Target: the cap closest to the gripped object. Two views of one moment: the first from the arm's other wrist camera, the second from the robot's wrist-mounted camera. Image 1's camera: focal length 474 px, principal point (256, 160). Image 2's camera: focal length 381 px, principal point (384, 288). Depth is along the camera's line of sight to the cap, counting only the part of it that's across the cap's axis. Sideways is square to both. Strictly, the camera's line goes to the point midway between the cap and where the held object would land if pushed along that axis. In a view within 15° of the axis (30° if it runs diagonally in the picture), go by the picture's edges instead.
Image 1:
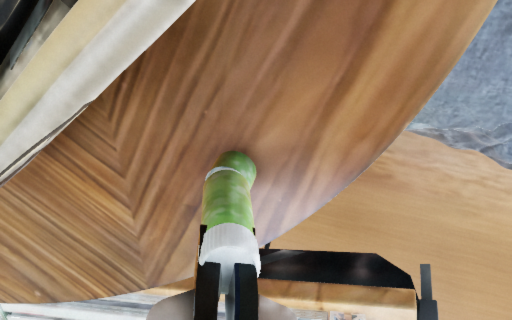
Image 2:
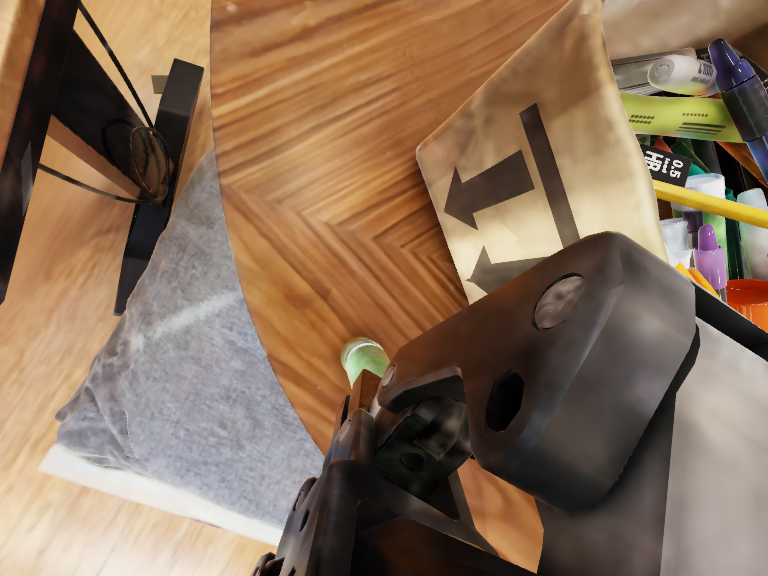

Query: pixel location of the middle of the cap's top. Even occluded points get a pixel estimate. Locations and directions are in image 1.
(230, 179)
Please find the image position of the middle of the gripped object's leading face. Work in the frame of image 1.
(226, 185)
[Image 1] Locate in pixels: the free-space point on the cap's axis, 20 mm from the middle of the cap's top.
(214, 208)
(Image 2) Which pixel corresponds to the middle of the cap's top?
(363, 359)
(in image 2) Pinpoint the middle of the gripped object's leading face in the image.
(365, 359)
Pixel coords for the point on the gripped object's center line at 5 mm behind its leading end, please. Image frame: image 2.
(367, 364)
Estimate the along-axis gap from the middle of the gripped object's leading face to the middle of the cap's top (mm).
3.6
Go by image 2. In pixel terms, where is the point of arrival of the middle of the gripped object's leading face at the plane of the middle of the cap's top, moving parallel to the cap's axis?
(363, 357)
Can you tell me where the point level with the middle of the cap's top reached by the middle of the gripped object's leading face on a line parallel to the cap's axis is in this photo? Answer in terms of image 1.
(228, 180)
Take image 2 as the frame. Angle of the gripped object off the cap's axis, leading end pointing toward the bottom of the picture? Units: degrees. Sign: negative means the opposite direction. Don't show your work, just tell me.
-18
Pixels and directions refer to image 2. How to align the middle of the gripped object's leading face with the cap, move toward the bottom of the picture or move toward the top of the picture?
Down
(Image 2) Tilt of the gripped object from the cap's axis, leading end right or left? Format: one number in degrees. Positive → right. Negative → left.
0
